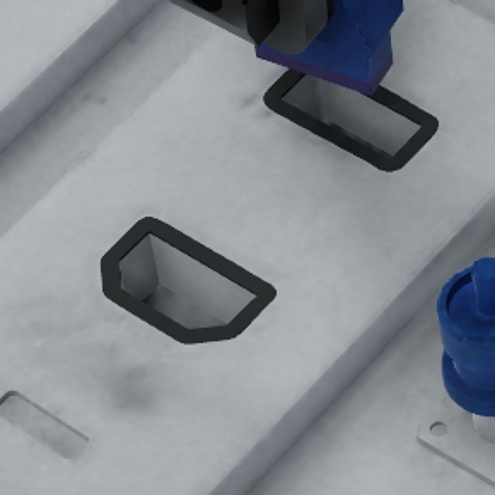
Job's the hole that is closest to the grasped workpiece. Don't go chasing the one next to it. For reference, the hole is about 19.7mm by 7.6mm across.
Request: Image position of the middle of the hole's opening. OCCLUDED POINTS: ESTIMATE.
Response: [350, 111]
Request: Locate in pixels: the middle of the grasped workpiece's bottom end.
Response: [324, 60]
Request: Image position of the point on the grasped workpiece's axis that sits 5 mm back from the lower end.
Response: [321, 36]
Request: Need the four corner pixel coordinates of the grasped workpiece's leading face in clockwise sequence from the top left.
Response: [278, 24], [393, 63], [372, 97], [255, 57]
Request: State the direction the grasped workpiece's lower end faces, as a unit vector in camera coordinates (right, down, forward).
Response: [0.09, 0.65, 0.76]
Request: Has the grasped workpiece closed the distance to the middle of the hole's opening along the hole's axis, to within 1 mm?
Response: No
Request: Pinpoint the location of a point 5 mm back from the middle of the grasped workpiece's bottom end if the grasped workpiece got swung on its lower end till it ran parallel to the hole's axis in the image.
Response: [321, 36]
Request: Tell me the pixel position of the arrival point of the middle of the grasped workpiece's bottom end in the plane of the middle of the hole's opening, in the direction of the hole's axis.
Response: [330, 104]
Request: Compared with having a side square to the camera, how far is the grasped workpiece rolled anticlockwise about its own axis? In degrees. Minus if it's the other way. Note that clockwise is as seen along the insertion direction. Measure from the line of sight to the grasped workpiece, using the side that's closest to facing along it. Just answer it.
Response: -34
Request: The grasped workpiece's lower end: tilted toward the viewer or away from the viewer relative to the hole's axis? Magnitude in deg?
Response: Away, 1 deg
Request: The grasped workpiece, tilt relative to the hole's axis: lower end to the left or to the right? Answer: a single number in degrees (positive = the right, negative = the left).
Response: 1
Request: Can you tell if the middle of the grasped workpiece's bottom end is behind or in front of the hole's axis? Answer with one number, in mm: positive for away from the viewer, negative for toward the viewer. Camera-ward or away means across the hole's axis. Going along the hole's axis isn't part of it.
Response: 2
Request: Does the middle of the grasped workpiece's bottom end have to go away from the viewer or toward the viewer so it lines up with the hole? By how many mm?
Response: Toward, 2 mm
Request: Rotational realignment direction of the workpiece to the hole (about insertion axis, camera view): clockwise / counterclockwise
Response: clockwise
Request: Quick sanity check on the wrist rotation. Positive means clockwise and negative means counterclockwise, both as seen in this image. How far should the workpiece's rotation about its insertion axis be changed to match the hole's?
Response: 11°
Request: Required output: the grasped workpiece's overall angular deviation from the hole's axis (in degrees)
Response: 1 deg
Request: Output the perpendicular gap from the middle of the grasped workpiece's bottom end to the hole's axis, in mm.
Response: 3 mm
